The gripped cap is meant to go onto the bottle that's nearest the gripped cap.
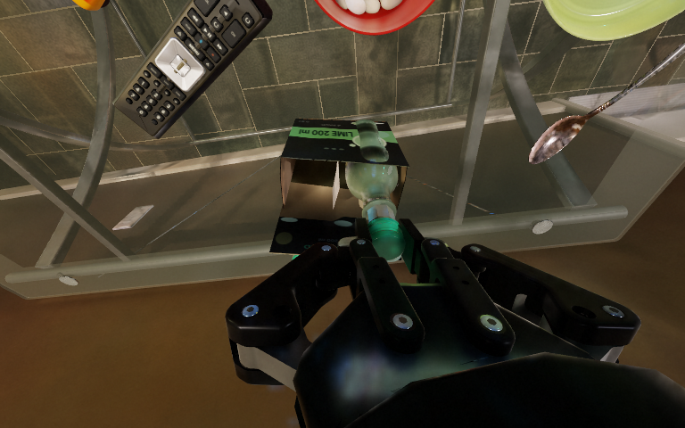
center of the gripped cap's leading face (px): (382, 231)
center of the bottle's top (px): (381, 226)
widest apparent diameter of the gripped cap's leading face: 38 px
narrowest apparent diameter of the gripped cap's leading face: 26 px
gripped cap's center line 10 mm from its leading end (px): (384, 241)
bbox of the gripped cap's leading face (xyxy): [363, 217, 401, 243]
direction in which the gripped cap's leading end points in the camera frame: [-0.01, -0.65, 0.76]
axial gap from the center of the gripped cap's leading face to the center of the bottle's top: 6.5 mm
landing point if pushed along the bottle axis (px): (381, 224)
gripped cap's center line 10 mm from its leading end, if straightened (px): (384, 241)

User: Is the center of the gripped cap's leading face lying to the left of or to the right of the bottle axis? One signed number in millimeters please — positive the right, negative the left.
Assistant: -0.4

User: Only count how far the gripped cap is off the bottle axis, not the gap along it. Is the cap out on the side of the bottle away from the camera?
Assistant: No

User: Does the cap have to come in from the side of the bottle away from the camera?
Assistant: No
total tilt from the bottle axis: 1°
